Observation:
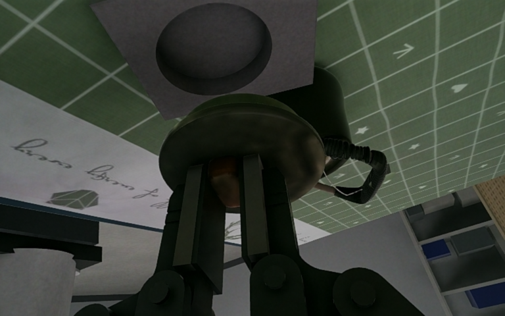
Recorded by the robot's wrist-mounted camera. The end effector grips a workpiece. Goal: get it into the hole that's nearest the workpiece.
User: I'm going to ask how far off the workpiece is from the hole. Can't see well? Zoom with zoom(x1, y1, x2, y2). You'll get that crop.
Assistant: zoom(120, 0, 390, 270)
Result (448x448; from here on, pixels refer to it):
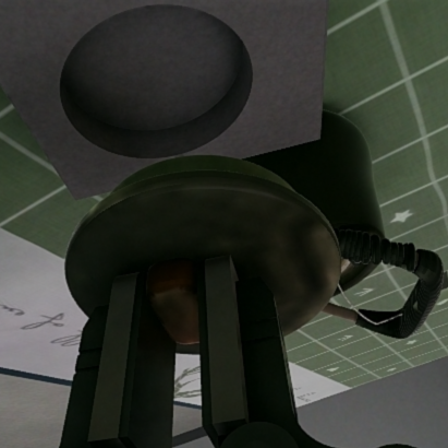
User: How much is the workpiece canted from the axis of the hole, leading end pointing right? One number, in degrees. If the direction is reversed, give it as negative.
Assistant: 9
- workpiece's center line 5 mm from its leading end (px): (203, 254)
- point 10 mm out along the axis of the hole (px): (164, 116)
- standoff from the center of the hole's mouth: 6.36 cm
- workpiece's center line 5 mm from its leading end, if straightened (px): (207, 256)
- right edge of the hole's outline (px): (252, 73)
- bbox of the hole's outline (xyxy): [59, 4, 252, 158]
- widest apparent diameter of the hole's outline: 194 px
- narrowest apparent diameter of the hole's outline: 152 px
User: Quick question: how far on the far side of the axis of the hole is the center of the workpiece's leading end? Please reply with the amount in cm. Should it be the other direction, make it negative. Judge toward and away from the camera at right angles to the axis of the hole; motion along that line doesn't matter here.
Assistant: -1.35
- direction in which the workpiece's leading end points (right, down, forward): [-0.04, -0.76, 0.65]
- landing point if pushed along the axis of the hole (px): (161, 56)
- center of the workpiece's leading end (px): (203, 237)
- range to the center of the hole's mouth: 17.4 cm
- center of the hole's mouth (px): (159, 93)
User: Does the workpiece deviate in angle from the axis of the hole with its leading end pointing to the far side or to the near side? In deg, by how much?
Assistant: 12 deg to the far side
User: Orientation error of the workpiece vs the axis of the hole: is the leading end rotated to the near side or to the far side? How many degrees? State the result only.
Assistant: 12 deg to the far side
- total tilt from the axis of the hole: 15 deg
